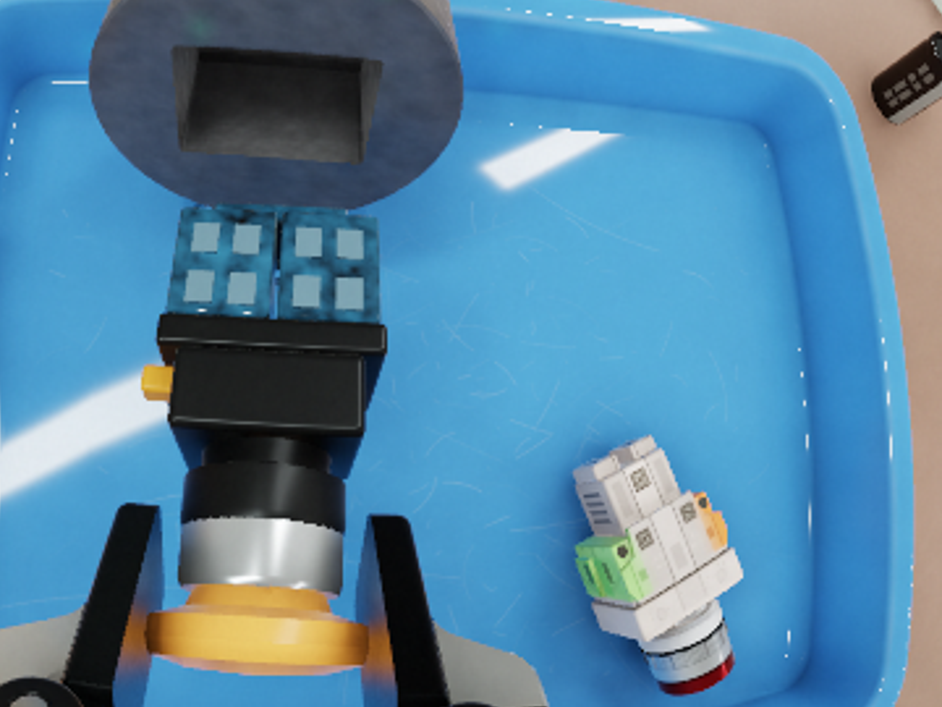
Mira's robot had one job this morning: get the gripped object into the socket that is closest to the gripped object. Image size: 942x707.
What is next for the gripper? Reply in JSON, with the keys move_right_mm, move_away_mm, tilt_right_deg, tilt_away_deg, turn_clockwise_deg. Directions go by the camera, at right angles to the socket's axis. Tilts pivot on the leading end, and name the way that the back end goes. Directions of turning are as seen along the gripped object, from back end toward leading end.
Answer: {"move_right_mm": -3.2, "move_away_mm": -9.7, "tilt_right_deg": 0, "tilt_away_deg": -1, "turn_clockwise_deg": 2}

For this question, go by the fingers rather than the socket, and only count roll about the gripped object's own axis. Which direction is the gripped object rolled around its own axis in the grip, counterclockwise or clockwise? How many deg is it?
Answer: counterclockwise, 1.8°

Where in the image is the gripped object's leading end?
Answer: (280, 229)

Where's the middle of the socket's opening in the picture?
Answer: (273, 108)

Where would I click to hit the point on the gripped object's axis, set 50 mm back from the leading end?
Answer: (264, 487)

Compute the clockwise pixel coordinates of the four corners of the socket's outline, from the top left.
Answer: (170, 44), (384, 60), (362, 164), (179, 151)

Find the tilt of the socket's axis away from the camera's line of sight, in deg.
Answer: 44.8°

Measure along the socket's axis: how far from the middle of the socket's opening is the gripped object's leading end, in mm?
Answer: 23 mm

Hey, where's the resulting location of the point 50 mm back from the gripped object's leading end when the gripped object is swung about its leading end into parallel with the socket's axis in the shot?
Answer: (264, 486)

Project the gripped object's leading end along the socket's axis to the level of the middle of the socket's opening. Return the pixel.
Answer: (286, 142)
